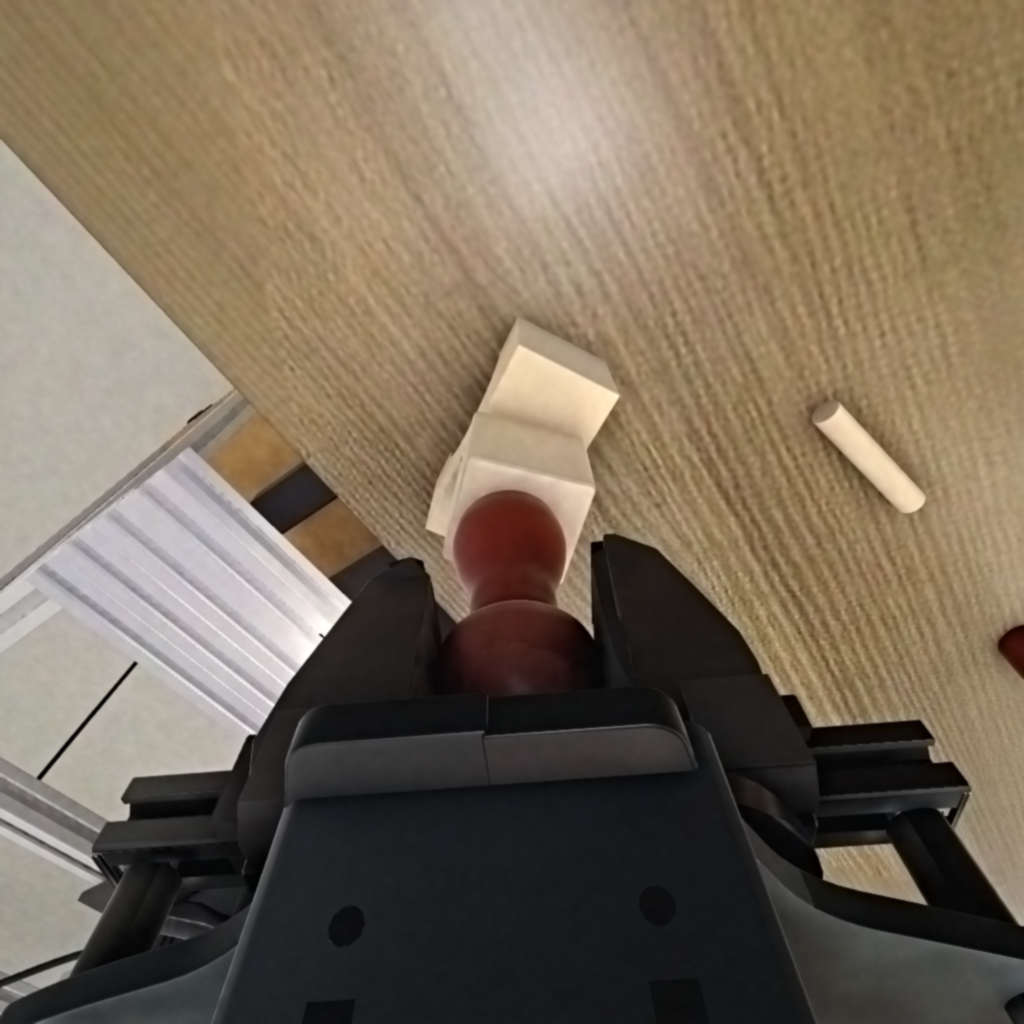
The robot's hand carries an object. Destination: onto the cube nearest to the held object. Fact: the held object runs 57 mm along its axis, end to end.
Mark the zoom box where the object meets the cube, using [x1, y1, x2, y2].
[280, 420, 710, 850]
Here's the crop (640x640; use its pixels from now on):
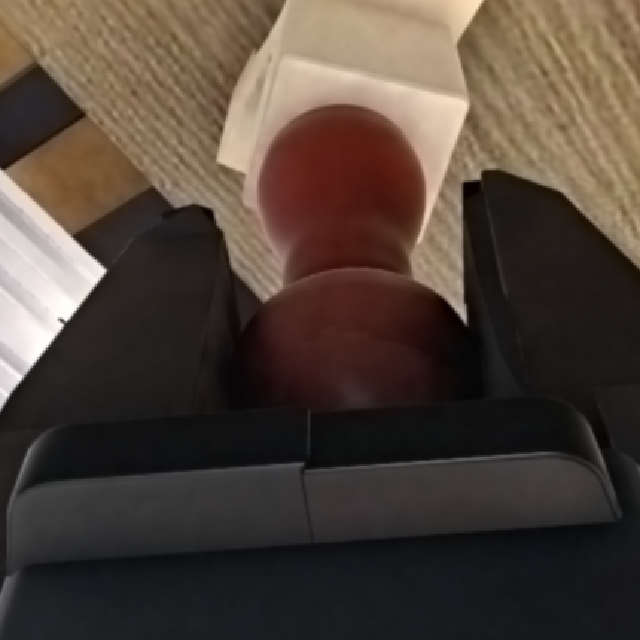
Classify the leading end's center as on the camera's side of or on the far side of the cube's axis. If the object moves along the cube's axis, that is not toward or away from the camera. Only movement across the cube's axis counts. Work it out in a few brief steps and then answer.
Leading end at (339, 171), cube at (353, 158)
Gap along the axis ≈ 2.3 mm
Pushed straight on, it lands at (340, 163)
Its miss has a component of 5.4 px away from the camera
Scale that way ≈ 5.43 px/mm
Offset = 5.4 / 5.43 = 1.0 mm
=> far side
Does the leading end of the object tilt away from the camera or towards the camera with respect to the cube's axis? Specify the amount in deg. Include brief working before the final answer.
If it were straight, the object would be seen about 33° from end-on
It's seen about 30° from end-on
Its rear end leans 33 - 30 = 3° towards the camera, so its leading end points away from the camera
=> away, 3 degrees
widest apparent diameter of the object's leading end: 155 px
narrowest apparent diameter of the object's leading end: 134 px
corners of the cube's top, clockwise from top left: (279, 53), (477, 102), (419, 250), (238, 209)
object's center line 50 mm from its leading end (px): (357, 407)
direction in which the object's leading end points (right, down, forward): [-0.04, -0.46, 0.88]
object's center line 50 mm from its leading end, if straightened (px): (334, 425)
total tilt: 4 degrees
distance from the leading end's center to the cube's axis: 2.4 mm
